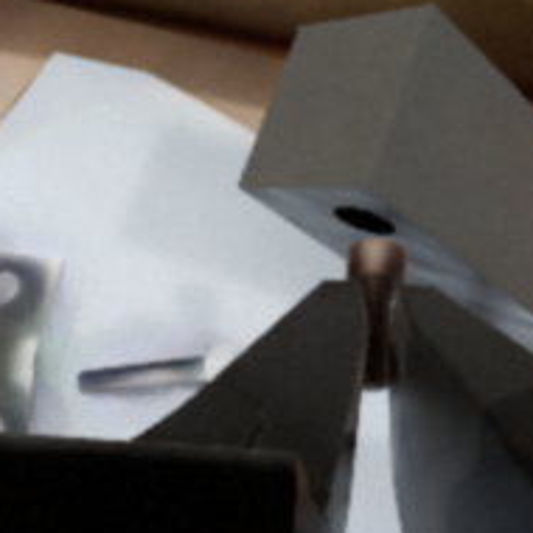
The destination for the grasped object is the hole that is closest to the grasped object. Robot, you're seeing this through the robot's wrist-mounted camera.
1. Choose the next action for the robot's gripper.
Swing the grasped object's tail end 15° left and 6° to the far side, pivoting on its leading end. Shift the grasped object 2.4 mm left. Then guide it straight in.
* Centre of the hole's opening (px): (364, 221)
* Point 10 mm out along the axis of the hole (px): (336, 300)
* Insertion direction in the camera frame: [0.34, -0.90, 0.28]
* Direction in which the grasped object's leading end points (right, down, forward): [0.09, -0.91, 0.40]
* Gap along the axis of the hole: 2.7 mm
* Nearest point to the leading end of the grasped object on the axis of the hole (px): (357, 242)
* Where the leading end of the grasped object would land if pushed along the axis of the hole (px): (384, 226)
